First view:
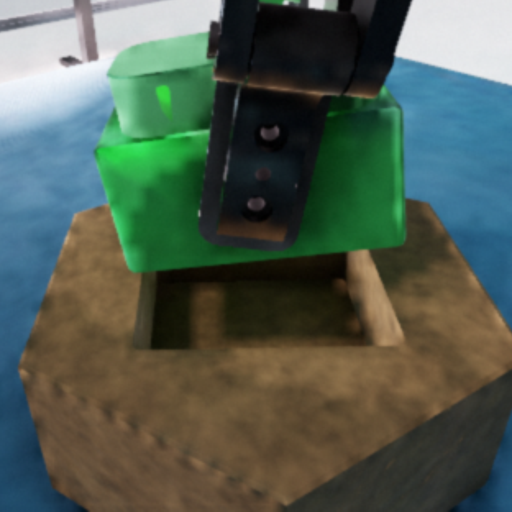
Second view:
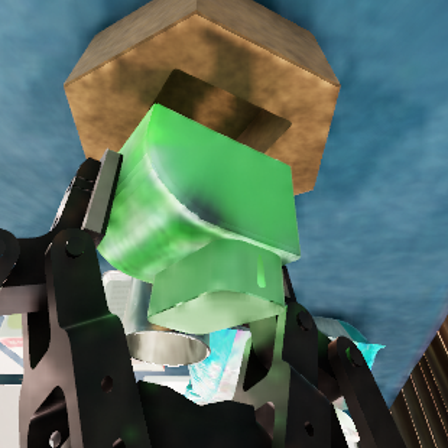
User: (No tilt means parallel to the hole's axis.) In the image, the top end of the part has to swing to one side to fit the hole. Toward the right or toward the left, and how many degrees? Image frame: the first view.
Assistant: Toward the right, 8°
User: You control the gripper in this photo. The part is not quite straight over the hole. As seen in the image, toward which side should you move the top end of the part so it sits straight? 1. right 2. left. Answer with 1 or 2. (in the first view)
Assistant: 1
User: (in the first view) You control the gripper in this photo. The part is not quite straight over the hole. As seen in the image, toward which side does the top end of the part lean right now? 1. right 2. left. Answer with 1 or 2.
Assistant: 2
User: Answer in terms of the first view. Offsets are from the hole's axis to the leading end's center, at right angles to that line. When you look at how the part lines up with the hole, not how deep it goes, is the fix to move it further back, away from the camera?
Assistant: No
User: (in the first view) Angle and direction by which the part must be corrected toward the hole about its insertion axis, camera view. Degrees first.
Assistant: 3° counterclockwise
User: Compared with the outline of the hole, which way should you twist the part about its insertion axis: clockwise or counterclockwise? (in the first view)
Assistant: Twist it counterclockwise.
